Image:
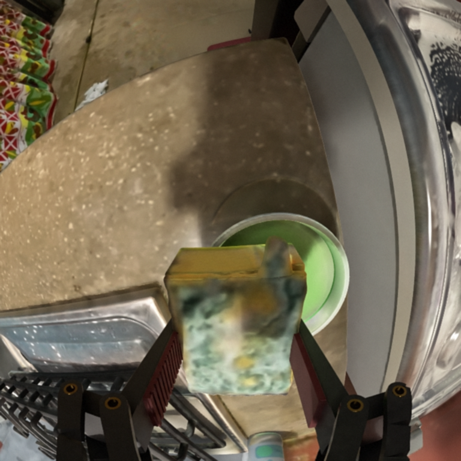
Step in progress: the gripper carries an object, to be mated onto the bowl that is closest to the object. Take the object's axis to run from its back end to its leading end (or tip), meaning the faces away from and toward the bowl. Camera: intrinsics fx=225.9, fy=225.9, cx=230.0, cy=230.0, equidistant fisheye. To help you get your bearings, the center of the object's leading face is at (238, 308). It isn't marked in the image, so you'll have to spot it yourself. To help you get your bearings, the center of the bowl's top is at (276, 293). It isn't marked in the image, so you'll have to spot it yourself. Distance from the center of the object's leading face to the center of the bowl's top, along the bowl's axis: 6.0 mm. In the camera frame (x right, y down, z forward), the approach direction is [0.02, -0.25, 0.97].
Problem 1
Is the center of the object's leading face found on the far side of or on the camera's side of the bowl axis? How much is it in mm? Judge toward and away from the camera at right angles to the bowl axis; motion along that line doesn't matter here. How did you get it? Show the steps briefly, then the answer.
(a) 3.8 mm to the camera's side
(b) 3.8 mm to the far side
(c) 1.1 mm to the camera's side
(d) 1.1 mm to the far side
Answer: Leading end at (238, 308), bowl at (276, 293)
Gap along the axis ≈ 6.0 mm
Pushed straight on, it lands at (238, 304)
Its miss has a component of 4.2 px away from the camera
Scale that way ≈ 1.12 px/mm
Offset = 4.2 / 1.12 = 3.8 mm
Final answer: b
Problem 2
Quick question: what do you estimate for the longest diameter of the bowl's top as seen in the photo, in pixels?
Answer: 156 px
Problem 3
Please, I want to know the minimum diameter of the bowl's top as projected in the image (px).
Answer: 133 px
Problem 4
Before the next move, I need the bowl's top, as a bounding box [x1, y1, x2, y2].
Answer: [196, 214, 349, 349]
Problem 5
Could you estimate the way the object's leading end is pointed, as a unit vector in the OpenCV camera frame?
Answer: [0.03, -0.25, 0.97]
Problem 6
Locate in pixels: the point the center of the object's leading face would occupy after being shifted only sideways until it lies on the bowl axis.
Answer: (277, 297)
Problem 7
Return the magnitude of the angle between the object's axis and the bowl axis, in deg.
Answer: 1°
